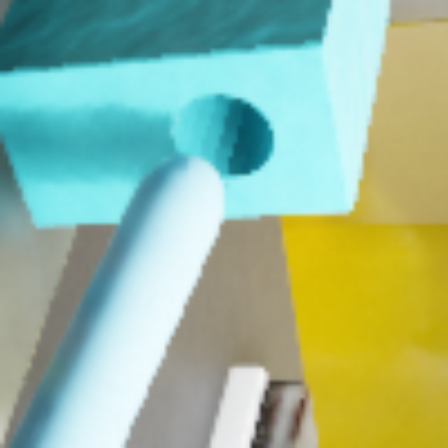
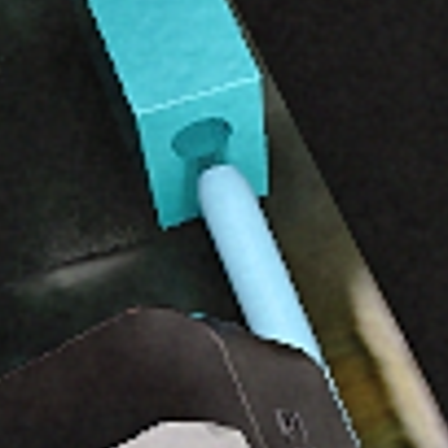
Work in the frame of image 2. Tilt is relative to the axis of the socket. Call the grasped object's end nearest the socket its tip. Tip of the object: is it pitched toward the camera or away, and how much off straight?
Toward, 7°
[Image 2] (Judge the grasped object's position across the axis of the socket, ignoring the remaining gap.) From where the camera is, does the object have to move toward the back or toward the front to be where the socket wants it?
front
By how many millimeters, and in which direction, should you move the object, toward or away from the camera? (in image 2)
2.3 mm toward the camera
